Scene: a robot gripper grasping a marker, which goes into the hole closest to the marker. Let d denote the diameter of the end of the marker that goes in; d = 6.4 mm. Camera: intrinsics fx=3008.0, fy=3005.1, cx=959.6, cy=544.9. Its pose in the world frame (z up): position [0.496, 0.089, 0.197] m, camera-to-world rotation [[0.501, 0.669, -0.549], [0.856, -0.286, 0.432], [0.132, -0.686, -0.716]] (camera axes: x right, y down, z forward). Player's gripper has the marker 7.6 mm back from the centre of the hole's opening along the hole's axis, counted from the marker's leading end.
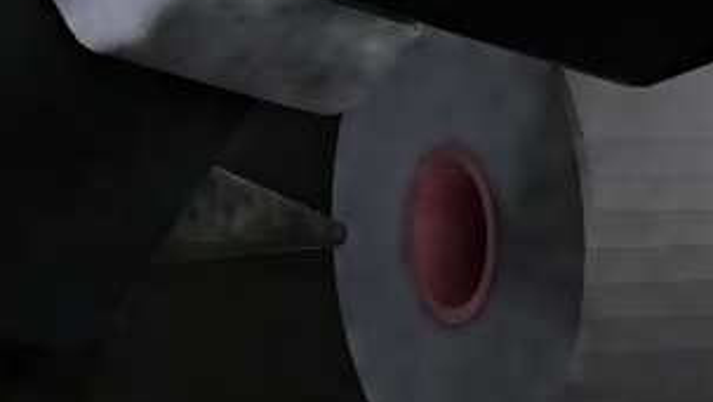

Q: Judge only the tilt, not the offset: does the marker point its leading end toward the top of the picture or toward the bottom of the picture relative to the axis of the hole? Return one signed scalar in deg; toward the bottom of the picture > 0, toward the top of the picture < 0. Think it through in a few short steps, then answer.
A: Leading end at [344, 235]
10 mm back along its center line: [227, 215]
If it were straight, that would be at [216, 237]
The difference has a component of 21.8 px toward the top of the picture
At about 14.24 px/mm, that's 21.8 / 14.24 = 1.5 mm
Its back end leans asin(1.5 / 10) = 9° that way, so its leading end points toward the bottom of the picture
=> 9

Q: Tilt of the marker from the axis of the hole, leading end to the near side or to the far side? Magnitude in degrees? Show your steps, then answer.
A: If it were straight, the marker would be seen about 63° from end-on
It's seen about 55° from end-on
Its back end leans 63 - 55 = 8° to the near side, so its leading end points to the far side
=> 8 degrees to the far side

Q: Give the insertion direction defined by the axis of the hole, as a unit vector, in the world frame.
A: [0.00, 0.96, -0.28]

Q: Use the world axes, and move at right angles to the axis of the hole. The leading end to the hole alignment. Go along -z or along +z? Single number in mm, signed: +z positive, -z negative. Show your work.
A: Move toward the bottom of the picture ≈ 0.1 mm, along [0.62, -0.22, -0.76]
Move to the far side ≈ -1.9 mm, along [-0.79, -0.17, -0.59]
z: 0.1 × -0.76 + -1.9 × -0.59 = 1.0 mm
=> 1.0

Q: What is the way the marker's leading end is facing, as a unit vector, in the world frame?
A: [-0.03, 0.88, -0.48]

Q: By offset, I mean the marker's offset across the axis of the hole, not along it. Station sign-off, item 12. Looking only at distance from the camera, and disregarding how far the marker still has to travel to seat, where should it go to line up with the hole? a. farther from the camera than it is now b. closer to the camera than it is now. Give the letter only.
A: b

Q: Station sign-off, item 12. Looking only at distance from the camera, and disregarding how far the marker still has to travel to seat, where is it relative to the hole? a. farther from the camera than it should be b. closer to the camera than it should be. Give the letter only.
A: a

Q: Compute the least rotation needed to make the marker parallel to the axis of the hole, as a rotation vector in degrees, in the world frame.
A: [12, 0, -1]
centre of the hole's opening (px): [450, 234]
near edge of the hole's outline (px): [487, 233]
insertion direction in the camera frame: [0.78, -0.08, 0.62]
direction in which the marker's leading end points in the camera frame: [0.67, 0.06, 0.74]
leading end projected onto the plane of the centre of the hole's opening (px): [437, 233]
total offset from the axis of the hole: 1.9 mm
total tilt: 12 degrees
